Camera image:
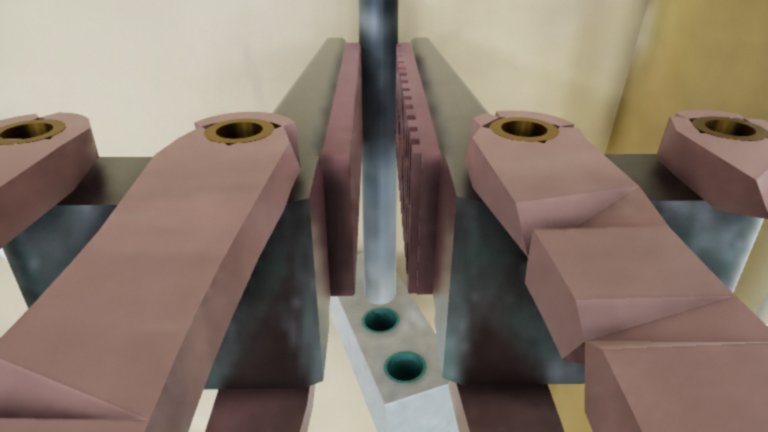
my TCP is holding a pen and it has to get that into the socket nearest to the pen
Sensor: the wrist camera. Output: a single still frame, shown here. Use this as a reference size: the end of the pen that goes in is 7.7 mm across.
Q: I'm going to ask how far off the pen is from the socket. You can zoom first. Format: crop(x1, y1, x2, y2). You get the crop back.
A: crop(260, 150, 500, 390)
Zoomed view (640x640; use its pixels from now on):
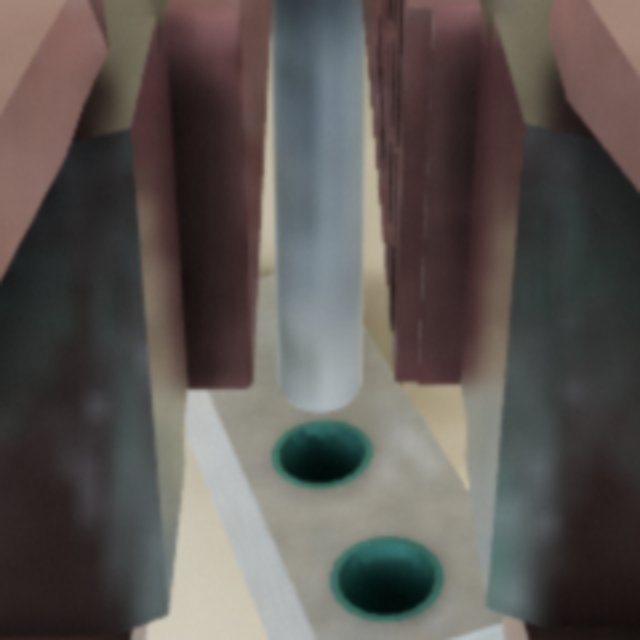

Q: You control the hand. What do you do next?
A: Tilt the pen's back end 4 deg left and 4 deg to the near side, pivoting on its leading end. Move the pen 3 mm to the far side. Then guide it straight in.
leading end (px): (320, 392)
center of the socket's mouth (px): (322, 453)
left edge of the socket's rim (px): (278, 457)
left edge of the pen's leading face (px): (277, 394)
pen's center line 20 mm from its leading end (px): (318, 198)
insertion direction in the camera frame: [0.06, 0.86, 0.50]
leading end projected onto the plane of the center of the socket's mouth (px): (327, 475)
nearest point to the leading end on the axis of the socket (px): (314, 371)
